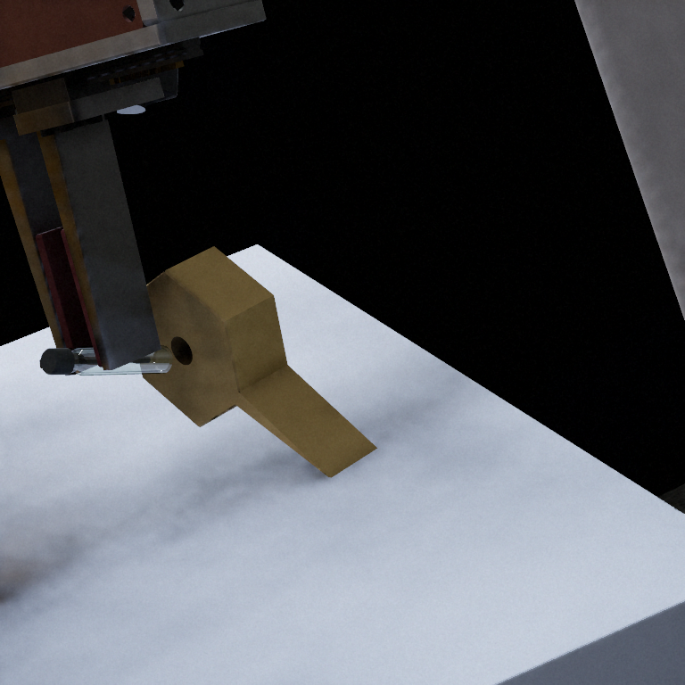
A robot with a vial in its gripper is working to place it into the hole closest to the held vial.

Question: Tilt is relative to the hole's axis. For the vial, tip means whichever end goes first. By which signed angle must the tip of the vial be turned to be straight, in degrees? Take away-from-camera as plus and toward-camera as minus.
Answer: -14°
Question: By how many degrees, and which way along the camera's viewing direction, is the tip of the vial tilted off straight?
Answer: 14° away from the camera
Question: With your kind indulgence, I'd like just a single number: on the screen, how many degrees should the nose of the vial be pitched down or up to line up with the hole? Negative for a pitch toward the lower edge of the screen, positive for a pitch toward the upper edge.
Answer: +19°
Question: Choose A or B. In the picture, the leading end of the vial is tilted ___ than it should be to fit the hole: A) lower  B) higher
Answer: A
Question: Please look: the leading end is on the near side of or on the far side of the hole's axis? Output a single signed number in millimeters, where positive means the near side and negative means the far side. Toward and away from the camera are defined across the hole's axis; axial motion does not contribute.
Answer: 0.8
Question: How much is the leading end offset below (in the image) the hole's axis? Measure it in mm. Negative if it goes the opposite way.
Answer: -0.2
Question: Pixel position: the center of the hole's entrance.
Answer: [181, 350]
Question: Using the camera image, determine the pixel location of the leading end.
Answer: [164, 359]
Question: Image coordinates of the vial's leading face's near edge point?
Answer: [173, 355]
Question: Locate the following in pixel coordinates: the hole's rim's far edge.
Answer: [173, 355]
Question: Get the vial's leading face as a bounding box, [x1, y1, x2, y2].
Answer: [154, 345, 174, 373]
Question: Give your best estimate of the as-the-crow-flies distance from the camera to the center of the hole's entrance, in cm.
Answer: 60.3 cm
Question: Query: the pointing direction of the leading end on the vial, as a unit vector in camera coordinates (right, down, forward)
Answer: [0.64, -0.01, 0.77]
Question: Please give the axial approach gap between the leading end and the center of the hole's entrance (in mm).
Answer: 7.9
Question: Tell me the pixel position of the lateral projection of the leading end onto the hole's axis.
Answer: [163, 360]
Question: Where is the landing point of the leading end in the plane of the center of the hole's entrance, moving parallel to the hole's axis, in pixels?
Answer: [182, 349]
